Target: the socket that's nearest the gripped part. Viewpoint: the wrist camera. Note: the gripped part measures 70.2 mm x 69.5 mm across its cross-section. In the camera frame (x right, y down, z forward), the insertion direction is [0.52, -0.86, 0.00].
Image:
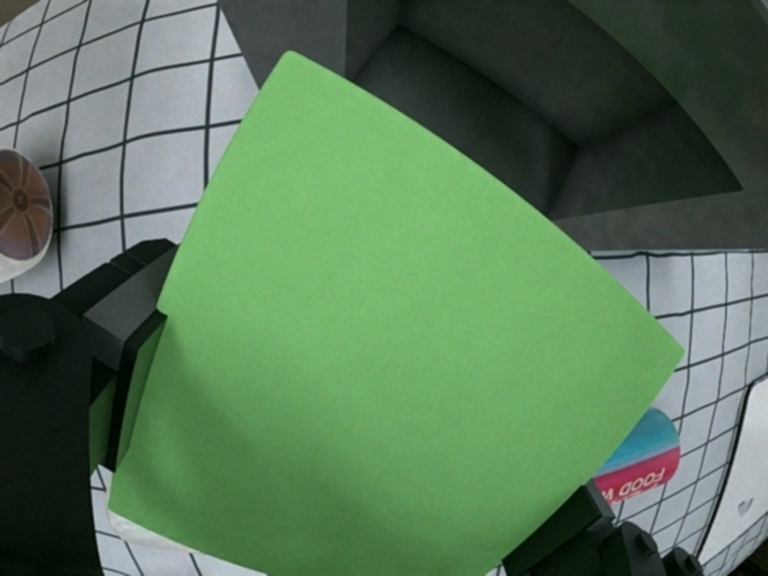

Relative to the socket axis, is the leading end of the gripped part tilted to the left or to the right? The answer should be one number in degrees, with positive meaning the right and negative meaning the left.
+1

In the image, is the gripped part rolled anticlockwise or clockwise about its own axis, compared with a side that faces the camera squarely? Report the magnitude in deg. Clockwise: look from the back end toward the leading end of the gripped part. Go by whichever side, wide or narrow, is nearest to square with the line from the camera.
clockwise, 20°

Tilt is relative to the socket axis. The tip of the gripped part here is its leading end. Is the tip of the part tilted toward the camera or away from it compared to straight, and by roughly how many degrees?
Toward the camera, 11°

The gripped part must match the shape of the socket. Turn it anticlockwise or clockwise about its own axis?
anticlockwise

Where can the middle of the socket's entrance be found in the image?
[494, 111]

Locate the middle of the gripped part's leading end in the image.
[466, 204]

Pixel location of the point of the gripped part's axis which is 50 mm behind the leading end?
[338, 402]

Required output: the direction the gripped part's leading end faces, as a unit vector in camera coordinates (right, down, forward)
[0.52, -0.83, -0.19]

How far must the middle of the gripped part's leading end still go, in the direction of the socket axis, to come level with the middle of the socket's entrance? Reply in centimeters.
2.2 cm

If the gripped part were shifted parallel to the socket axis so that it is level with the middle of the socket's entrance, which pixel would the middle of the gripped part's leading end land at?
[513, 122]
